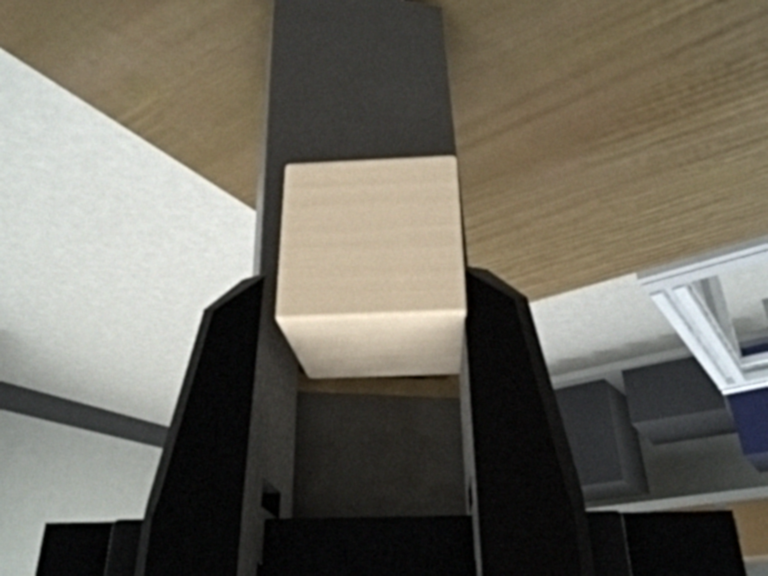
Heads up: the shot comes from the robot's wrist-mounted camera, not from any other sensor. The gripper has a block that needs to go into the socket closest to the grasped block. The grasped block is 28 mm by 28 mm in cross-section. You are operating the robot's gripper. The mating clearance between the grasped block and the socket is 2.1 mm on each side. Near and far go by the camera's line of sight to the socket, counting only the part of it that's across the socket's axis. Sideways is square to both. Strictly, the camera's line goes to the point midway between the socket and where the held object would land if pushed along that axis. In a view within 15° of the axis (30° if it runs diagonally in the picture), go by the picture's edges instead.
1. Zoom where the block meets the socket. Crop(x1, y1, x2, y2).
crop(190, 140, 620, 570)
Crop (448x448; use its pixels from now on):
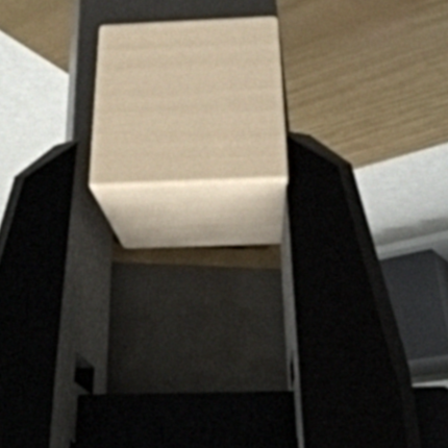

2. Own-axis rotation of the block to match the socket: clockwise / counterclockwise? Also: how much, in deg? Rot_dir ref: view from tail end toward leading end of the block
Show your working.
Across its leading end, its midline runs from [126, 176] to [279, 170]
Matched to the socket, that would run from [126, 178] to [279, 168]
So it's rolled about 2° clockwise
So: counterclockwise, 2°

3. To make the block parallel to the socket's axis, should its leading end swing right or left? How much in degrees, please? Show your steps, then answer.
Leading end at [202, 173]
20 mm back along its center line: [192, 122]
If it were straight, that would be at [231, 119]
The difference has a component of 33.1 px left
At about 6.33 px/mm, that's 33.1 / 6.33 = 5.2 mm
Its tail end leans asin(5.2 / 20) = 15° that way, so its leading end points right
So: left, 15°

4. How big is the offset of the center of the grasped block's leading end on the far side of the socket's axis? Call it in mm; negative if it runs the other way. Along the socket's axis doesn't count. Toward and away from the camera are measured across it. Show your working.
Leading end at [202, 173], socket at [191, 174]
Gap along the axis ≈ 18.3 mm
Pushed straight in, it lands at [181, 211]
Its miss has a component of 37.6 px towards the camera
Scale that way ≈ 4.3 px/mm
Offset = 37.6 / 4.3 = 8.7 mm
So: -8.7

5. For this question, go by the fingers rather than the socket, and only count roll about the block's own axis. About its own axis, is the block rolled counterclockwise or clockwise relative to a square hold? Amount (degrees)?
0°

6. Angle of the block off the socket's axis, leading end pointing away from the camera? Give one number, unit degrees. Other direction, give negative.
+9

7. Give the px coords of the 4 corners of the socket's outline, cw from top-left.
[116, 101], [258, 114], [270, 250], [113, 243]

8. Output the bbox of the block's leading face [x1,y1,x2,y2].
[123, 103, 283, 249]

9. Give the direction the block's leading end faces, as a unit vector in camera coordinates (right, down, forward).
[0.08, 0.43, 0.90]

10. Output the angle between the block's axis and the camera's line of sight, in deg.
24°
